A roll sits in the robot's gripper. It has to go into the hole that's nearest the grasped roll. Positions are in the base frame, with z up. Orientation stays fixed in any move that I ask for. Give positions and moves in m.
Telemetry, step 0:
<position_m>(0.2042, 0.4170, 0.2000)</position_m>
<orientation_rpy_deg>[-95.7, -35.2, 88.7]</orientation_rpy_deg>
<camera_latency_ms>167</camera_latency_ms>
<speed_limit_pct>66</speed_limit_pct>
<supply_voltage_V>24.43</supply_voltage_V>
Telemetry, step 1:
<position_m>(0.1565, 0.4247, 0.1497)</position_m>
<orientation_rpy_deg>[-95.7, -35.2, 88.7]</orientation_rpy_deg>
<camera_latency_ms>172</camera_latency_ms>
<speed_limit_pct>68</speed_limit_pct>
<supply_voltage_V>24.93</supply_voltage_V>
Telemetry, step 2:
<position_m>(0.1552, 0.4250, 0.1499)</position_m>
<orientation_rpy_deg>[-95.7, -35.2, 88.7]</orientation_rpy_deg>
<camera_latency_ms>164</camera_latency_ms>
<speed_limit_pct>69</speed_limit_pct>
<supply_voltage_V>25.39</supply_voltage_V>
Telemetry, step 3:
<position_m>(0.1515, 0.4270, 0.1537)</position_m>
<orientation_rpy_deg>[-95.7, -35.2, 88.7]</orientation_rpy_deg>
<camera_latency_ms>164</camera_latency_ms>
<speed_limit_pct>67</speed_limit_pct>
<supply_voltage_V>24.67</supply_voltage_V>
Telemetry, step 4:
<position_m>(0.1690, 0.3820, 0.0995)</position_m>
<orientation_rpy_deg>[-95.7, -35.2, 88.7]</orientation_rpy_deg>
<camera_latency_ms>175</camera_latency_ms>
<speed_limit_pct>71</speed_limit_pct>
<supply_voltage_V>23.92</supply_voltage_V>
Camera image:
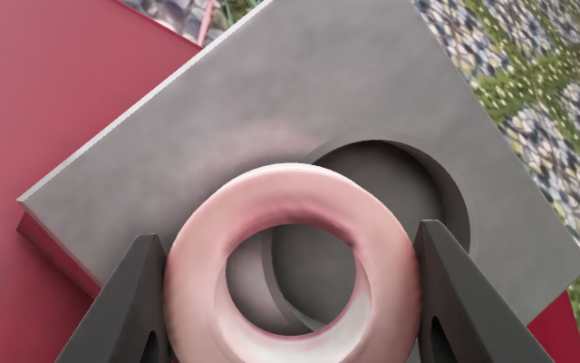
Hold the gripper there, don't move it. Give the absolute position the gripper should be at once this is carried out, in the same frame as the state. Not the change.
(0.1690, 0.3820, 0.0995)
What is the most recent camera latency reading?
175 ms
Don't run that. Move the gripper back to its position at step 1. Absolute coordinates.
(0.1565, 0.4247, 0.1497)
